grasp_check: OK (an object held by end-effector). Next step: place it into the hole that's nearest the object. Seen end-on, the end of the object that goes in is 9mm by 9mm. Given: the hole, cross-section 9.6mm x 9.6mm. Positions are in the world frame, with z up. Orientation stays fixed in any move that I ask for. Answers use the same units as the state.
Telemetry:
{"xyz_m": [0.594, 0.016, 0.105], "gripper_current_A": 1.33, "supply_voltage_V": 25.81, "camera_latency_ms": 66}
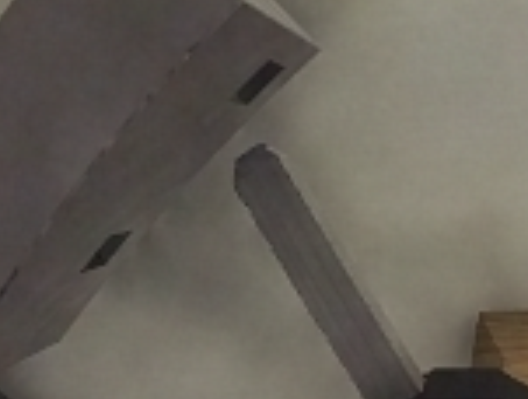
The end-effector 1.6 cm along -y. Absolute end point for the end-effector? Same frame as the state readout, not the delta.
[0.594, 0.000, 0.105]
